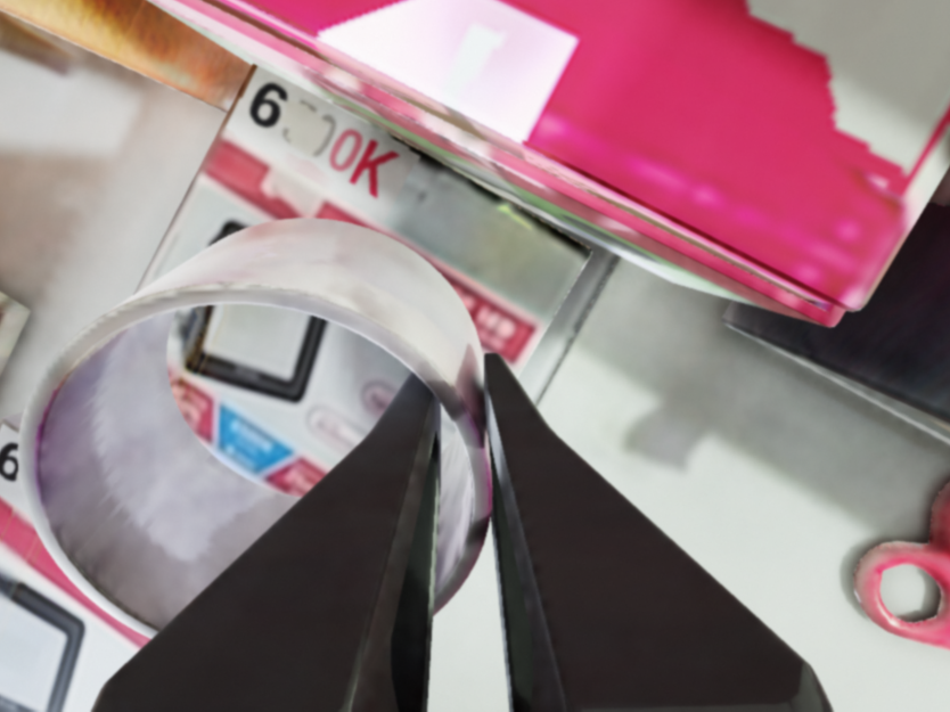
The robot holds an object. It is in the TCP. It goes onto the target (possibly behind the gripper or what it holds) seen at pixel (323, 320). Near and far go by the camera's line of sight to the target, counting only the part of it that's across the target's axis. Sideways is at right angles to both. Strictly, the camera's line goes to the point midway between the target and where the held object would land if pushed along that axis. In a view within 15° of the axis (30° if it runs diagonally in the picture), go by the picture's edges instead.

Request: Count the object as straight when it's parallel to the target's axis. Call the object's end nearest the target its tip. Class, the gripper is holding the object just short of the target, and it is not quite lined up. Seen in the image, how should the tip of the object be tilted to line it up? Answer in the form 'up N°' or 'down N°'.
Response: down 19°

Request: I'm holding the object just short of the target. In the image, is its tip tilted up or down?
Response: Up

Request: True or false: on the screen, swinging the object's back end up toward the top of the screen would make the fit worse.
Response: False

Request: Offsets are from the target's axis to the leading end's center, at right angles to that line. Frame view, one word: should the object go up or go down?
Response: up

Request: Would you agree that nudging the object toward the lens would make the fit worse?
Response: Yes
